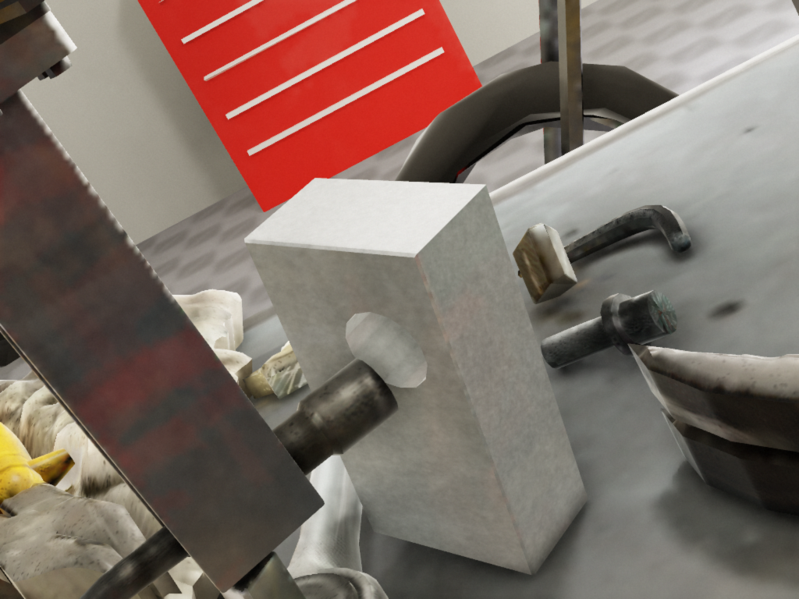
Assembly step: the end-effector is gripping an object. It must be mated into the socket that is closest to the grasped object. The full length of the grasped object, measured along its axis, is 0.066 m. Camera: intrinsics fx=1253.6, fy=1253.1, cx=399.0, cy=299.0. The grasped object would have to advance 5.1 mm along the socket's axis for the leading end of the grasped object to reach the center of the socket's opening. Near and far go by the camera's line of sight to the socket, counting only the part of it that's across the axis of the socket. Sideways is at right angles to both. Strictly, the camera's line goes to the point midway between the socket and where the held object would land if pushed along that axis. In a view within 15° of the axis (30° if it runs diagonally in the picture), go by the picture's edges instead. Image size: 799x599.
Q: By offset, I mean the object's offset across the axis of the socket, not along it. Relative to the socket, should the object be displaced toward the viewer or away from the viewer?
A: Toward the viewer

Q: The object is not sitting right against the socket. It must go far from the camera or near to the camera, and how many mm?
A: Near to the camera, by 3.2 mm.

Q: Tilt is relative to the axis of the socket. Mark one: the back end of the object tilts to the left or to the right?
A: left

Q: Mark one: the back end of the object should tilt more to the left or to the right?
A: right

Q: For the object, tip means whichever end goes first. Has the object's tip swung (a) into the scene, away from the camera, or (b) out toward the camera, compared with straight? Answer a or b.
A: b

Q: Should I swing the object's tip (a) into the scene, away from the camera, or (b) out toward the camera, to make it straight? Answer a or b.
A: a

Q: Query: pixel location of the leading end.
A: (375, 385)

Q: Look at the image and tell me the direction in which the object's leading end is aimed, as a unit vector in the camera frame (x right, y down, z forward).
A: [0.76, -0.57, 0.32]

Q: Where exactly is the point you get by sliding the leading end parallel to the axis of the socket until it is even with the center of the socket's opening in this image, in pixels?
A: (391, 368)

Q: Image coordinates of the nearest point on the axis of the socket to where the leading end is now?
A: (370, 367)
